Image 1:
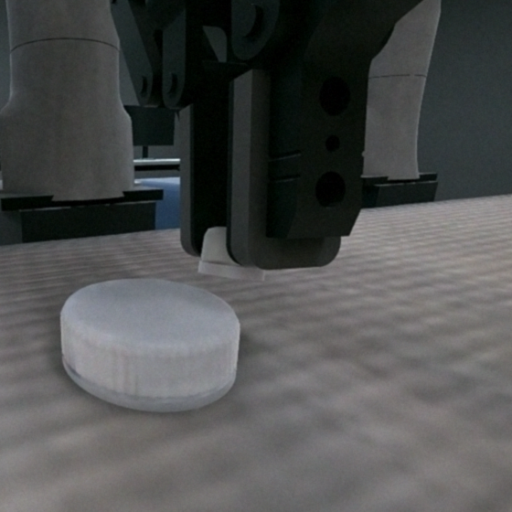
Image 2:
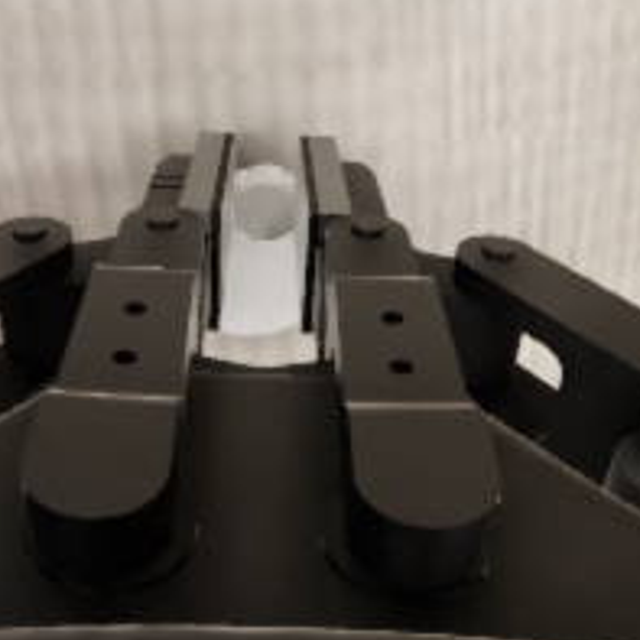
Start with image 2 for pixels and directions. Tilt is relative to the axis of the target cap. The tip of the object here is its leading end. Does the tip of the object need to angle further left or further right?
Further left
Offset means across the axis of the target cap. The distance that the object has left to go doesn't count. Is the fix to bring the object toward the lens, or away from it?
Away from the lens, 19.5 mm.
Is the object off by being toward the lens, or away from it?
Toward the lens, 19.5 mm.
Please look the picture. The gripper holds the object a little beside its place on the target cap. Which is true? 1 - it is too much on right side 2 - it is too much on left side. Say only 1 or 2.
1
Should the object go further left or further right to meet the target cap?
left
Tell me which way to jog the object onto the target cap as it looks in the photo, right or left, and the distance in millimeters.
Left, 6.1 millimeters
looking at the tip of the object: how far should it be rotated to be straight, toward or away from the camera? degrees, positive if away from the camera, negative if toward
-12.4°
